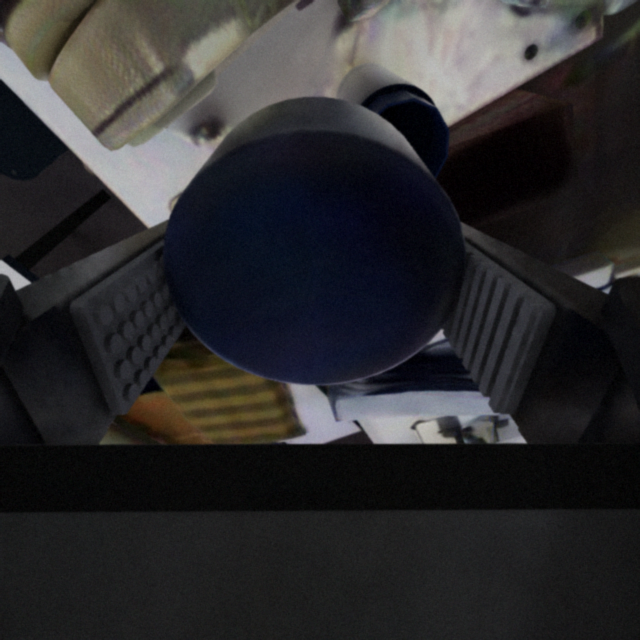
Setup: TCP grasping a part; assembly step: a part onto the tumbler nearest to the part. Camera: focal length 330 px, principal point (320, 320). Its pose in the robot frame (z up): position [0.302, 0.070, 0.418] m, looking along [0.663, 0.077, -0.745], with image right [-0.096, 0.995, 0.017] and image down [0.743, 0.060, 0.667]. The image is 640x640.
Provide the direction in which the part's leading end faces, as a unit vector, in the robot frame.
[-0.01, 0.01, -1.00]
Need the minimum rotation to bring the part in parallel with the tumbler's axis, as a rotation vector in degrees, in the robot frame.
[-1, -1, 0]
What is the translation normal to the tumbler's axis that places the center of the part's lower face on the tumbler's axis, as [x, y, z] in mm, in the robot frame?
[10.7, 57.5, 0.0]
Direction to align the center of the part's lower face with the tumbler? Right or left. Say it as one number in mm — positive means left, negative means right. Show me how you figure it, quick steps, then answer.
Leading end at (315, 228), tumbler at (402, 153)
Gap along the axis ≈ 135.9 mm
Pushed straight on, it lands at (314, 125)
Its miss has a component of 90.2 px left
Scale that way ≈ 1.61 px/mm
Offset = 90.2 / 1.61 = 56.0 mm
=> -56.0
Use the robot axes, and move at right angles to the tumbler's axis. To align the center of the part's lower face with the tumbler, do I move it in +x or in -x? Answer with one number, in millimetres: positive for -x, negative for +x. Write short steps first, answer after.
Move right ≈ 56.2 mm, along [-0.10, 1.00, 0.00]
Move down in the image ≈ 16.2 mm, along [1.00, 0.10, 0.00]
x: 56.2 × -0.1 + 16.2 × 1.0 = 10.6 mm
=> -10.6
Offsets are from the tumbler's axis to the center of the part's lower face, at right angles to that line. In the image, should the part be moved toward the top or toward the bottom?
Bottom
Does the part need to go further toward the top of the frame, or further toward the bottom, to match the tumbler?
Further toward the bottom
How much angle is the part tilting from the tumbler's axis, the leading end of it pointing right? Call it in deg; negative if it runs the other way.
1
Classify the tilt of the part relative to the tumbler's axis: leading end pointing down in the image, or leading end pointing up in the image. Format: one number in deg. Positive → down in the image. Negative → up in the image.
0
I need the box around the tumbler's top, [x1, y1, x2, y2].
[355, 98, 449, 199]
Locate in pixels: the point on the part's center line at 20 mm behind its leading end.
(315, 265)
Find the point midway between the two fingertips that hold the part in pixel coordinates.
(315, 252)
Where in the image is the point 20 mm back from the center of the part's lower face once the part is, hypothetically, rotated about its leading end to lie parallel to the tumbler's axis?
(316, 265)
